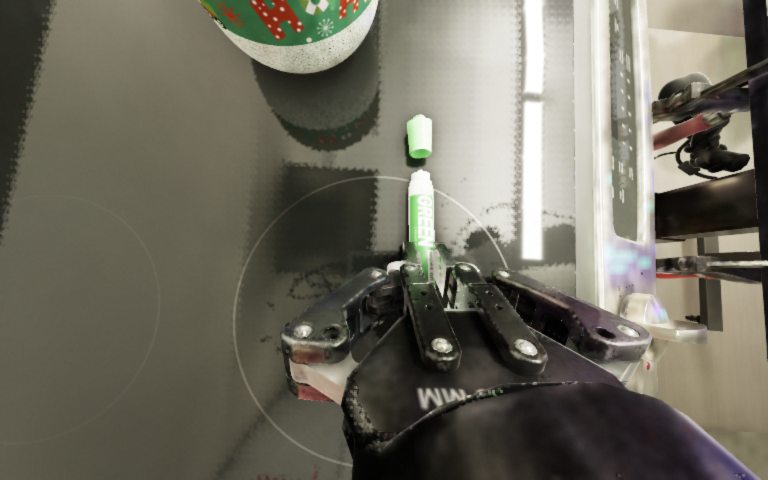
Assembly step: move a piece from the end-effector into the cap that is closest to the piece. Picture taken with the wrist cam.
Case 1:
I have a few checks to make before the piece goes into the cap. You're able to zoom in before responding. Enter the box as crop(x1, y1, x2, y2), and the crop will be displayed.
crop(350, 140, 460, 250)
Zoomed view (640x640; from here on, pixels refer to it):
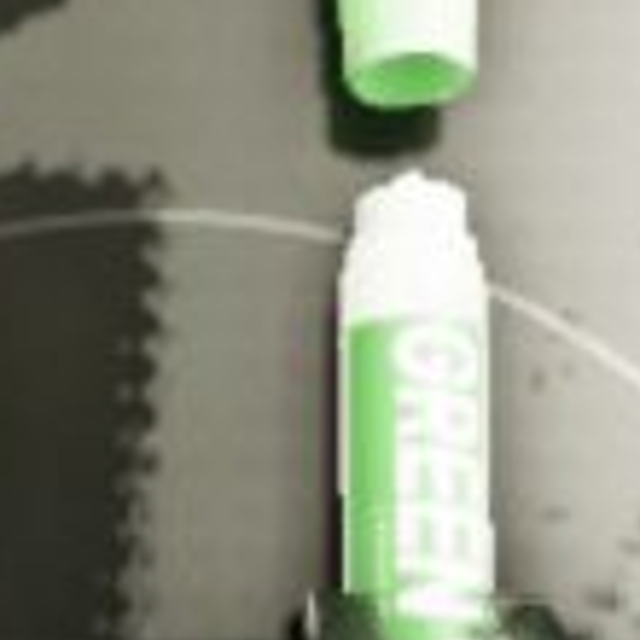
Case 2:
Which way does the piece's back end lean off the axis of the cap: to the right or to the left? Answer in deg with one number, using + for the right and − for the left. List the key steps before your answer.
Leading end at (409, 173)
50 mm back along its center line: (416, 562)
If it were straight, that would be at (423, 562)
The difference has a component of 7.1 px to the left
At about 8.15 px/mm, that's 7.1 / 8.15 = 0.9 mm
Its back end leans asin(0.9 / 50) = 1° that way, so its leading end points to the right
So: -1
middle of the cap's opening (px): (409, 80)
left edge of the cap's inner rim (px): (351, 85)
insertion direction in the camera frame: [-0.02, -1.00, 0.10]
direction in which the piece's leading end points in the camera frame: [0.00, -0.99, 0.11]
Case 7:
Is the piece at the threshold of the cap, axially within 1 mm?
no
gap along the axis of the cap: 11.5 mm
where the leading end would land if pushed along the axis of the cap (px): (406, 87)
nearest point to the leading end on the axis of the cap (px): (412, 167)
